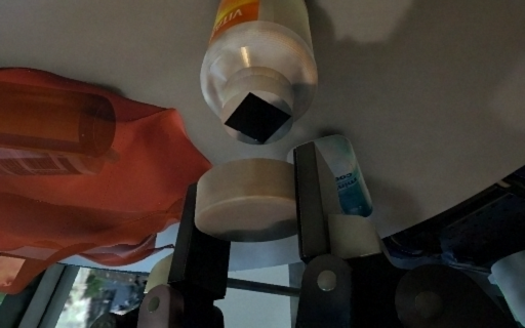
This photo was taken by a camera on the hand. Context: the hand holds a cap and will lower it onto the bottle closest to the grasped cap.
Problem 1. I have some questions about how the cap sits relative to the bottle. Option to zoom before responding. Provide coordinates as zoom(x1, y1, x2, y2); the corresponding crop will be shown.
zoom(110, 50, 350, 290)
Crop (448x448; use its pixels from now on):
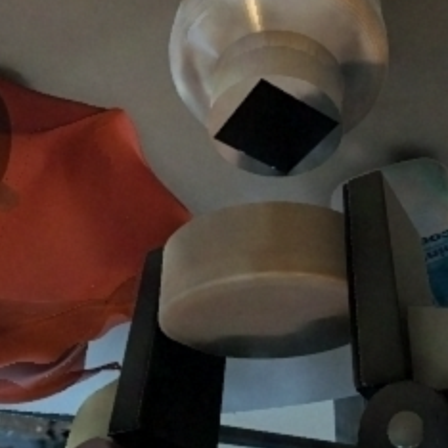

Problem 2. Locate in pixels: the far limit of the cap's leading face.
(266, 301)

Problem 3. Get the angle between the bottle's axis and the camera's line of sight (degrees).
42

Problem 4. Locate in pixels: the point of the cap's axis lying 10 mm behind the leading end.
(272, 309)

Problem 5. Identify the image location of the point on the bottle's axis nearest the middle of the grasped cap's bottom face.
(267, 259)

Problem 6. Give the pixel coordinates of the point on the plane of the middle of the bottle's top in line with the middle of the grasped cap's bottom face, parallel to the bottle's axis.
(277, 131)

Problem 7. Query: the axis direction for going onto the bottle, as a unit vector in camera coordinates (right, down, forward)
[0.03, -0.77, 0.63]

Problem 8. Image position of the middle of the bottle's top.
(275, 130)

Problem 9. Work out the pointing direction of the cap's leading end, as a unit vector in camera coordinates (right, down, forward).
[-0.05, -0.84, 0.54]

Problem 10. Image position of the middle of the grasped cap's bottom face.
(270, 259)

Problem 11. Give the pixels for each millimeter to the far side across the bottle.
3.3

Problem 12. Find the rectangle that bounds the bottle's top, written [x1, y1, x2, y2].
[207, 74, 342, 177]

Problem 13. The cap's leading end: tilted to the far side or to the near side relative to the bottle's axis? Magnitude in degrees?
7° to the near side

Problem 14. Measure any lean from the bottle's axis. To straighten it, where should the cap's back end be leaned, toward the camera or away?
It should be leaned toward the camera.

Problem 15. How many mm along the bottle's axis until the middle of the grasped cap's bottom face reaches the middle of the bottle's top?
35.6 mm

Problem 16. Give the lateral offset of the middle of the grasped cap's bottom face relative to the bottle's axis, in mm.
0.5
